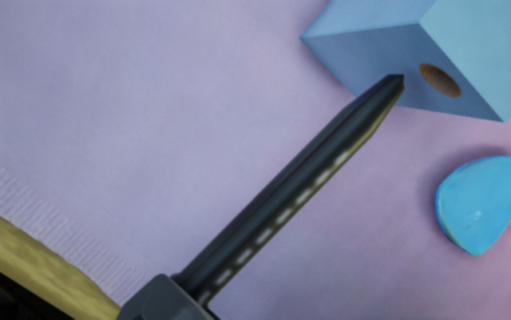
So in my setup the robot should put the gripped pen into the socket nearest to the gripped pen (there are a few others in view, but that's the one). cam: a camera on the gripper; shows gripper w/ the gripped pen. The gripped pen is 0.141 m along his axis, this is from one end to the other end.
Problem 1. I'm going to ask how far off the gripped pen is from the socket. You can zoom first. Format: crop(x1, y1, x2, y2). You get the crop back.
crop(250, 0, 450, 200)
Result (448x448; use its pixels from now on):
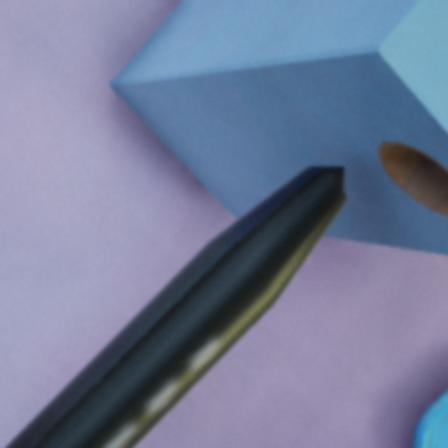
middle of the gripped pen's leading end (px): (344, 166)
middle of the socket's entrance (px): (424, 180)
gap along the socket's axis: 0.36 cm
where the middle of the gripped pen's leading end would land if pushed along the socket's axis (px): (365, 142)
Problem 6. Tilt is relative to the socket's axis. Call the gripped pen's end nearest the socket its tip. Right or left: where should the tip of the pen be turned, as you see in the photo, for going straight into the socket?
left
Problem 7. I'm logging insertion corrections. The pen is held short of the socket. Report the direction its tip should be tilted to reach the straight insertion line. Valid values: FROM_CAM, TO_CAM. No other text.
FROM_CAM
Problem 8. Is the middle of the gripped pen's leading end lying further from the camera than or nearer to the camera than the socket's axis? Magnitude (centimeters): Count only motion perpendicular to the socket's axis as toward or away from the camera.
further, 0.25 cm
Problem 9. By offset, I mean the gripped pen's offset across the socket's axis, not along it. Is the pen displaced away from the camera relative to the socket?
Yes
